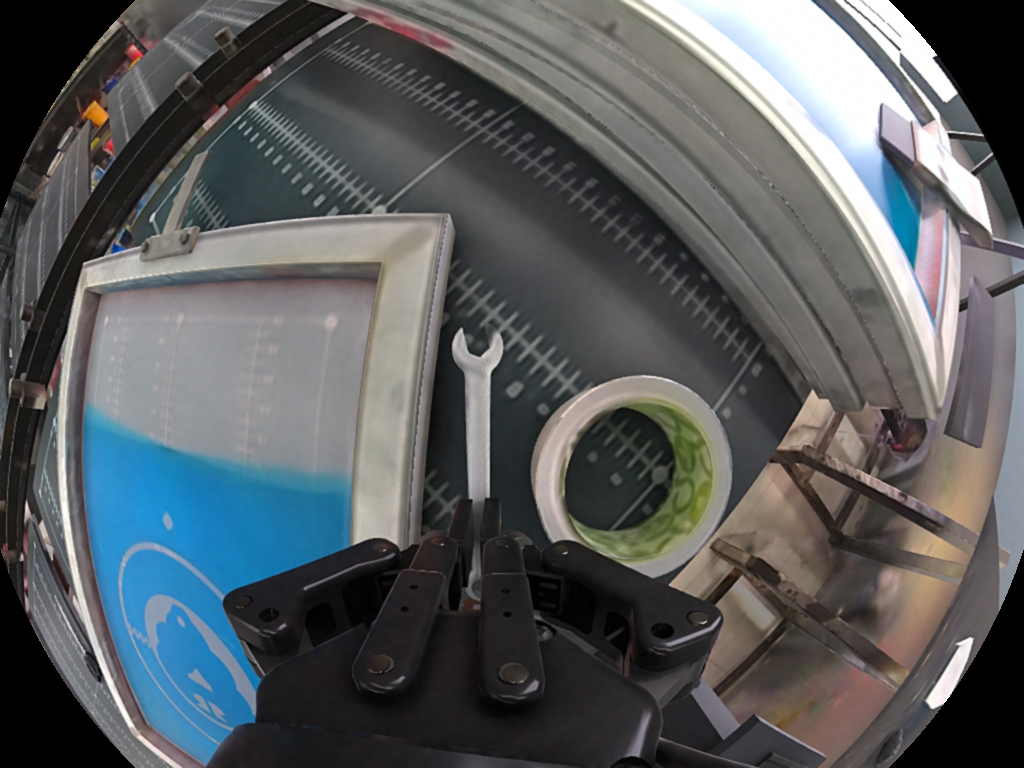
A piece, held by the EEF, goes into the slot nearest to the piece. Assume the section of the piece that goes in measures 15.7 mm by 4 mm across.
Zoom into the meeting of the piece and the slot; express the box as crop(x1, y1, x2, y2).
crop(420, 510, 580, 670)
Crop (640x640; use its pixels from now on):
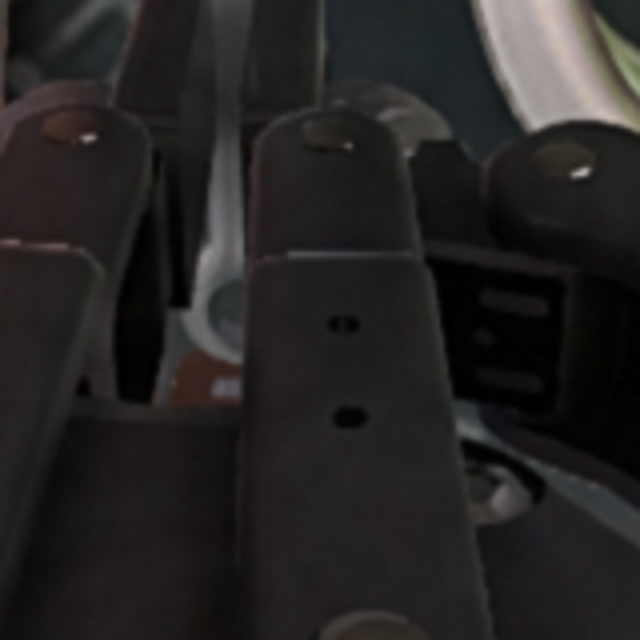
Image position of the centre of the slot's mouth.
[283, 389]
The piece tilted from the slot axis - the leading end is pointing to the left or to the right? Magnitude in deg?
0°
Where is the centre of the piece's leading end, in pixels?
[248, 354]
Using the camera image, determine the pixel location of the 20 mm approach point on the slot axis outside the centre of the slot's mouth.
[279, 256]
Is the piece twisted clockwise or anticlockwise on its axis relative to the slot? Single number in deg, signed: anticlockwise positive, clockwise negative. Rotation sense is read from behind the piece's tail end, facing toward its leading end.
+3
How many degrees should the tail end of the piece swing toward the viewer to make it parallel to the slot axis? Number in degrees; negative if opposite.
-10
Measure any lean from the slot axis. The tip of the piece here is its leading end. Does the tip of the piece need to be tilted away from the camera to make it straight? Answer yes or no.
no
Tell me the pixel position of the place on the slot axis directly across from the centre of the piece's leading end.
[281, 318]
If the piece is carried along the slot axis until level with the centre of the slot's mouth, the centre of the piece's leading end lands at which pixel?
[251, 427]
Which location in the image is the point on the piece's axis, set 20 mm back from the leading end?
[243, 223]
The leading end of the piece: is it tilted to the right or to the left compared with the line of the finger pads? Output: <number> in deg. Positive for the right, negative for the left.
0
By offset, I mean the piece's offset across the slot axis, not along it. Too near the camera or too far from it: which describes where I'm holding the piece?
Too near the camera.
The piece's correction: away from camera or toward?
Away from the camera.
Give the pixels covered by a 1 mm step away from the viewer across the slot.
3.5
